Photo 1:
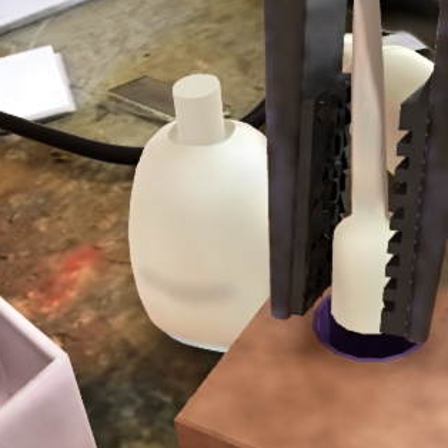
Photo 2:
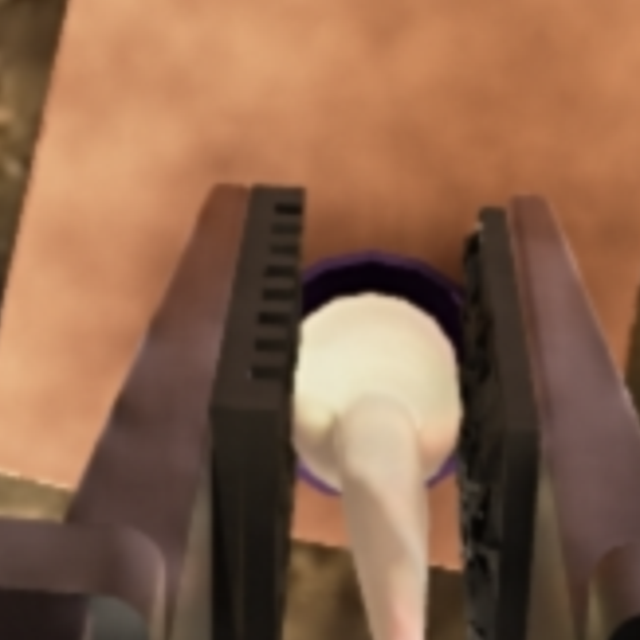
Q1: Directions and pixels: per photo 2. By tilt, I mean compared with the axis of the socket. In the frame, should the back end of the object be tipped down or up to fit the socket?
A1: up

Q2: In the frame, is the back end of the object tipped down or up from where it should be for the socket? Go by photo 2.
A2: down

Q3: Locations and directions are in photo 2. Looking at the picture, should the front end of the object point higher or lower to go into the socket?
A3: lower
